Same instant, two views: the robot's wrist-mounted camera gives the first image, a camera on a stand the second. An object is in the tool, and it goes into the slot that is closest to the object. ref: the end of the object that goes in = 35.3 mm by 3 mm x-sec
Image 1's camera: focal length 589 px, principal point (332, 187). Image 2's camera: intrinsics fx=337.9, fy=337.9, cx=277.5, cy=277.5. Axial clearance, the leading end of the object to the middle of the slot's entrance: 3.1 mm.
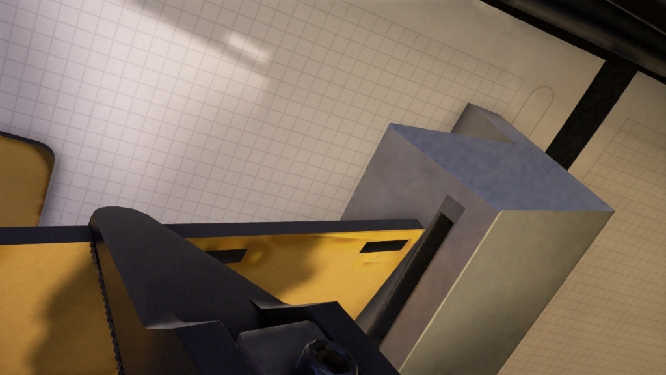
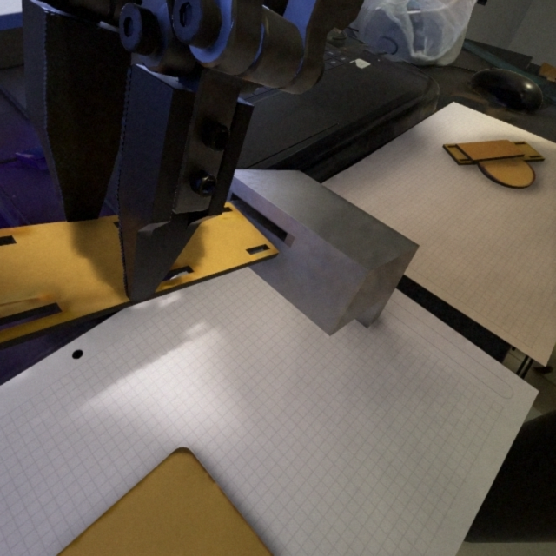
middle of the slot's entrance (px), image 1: (407, 283)
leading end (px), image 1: (380, 278)
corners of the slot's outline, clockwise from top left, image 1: (439, 210), (454, 223), (377, 349), (365, 336)
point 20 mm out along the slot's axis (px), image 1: (346, 291)
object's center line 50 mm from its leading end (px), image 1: (183, 303)
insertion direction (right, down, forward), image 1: [0.70, 0.03, 0.71]
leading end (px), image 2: (252, 228)
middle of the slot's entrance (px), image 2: (257, 216)
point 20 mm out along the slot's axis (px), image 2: (224, 220)
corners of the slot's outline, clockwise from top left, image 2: (232, 192), (287, 233), (284, 241), (229, 200)
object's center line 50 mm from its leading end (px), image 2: (156, 249)
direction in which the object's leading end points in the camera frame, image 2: [0.61, -0.26, 0.75]
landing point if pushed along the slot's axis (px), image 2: (257, 227)
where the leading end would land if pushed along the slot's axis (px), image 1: (389, 277)
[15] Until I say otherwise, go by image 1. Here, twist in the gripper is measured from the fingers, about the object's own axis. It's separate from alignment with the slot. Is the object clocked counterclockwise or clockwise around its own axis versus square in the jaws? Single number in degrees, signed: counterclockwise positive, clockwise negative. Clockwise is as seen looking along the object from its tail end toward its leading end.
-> -8.8
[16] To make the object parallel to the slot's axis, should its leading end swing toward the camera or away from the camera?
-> away
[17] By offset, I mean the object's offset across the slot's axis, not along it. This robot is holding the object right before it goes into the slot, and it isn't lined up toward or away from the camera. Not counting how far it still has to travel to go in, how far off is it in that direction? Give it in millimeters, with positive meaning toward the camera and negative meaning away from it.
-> -5.0 mm
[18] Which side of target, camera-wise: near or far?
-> Far.
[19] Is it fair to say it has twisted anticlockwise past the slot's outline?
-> No
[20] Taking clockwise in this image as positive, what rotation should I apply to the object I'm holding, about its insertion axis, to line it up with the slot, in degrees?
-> -8.9°
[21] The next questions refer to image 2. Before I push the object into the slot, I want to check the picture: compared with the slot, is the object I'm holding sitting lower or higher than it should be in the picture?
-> lower
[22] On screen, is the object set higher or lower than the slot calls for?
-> lower
